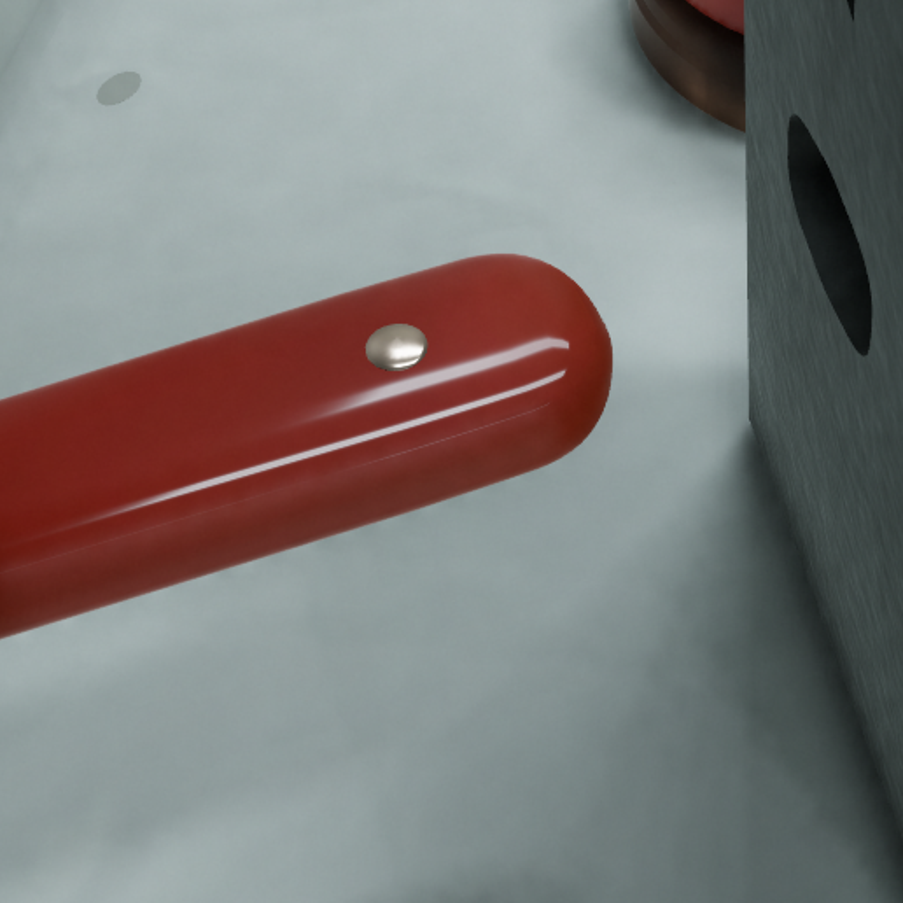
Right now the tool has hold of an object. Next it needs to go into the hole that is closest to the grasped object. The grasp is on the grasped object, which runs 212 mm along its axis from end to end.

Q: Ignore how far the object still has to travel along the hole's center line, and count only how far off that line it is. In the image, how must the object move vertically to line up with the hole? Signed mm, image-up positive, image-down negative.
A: +3.6 mm

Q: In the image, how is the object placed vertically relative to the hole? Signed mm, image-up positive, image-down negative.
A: -3.6 mm

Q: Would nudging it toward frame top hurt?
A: No

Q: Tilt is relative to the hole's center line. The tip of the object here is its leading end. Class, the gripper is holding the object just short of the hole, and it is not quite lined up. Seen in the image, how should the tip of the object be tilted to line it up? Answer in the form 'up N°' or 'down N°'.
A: down 4°

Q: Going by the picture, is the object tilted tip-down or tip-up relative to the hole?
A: tip-up

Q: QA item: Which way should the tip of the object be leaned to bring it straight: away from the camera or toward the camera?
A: The tip should be leaned 11° toward the camera.

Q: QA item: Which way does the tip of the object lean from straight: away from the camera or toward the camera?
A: The tip leans 11° away from the camera.

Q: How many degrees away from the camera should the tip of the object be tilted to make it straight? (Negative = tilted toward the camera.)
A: -11°

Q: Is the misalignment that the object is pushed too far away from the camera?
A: Yes

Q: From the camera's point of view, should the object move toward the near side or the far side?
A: Toward the near side.
